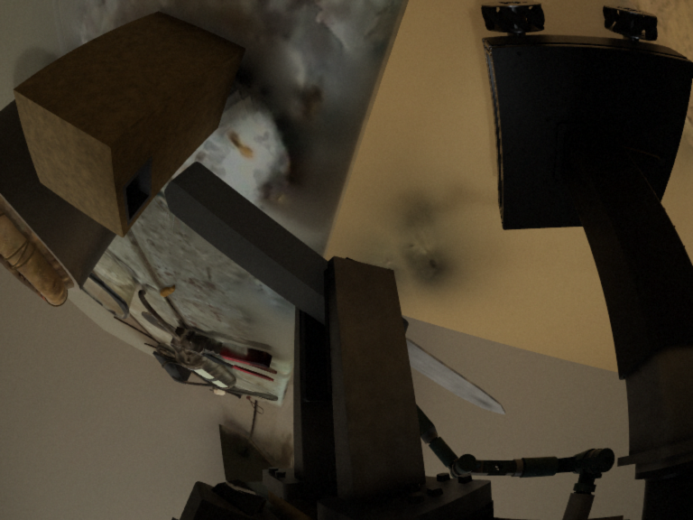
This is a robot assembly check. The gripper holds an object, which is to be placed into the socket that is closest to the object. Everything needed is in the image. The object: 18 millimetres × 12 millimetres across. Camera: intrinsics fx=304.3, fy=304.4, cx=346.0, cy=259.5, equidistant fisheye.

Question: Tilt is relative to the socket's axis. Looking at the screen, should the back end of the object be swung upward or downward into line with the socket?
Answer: upward

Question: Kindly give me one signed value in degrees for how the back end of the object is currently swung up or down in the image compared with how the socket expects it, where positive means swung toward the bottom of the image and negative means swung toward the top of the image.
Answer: +8°

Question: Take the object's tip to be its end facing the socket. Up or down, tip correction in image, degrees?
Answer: Down 8°

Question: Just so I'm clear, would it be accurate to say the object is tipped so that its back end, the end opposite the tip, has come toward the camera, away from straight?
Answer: Yes

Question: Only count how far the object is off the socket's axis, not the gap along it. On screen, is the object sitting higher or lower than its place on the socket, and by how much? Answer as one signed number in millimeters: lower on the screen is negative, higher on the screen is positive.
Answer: +9.7 mm
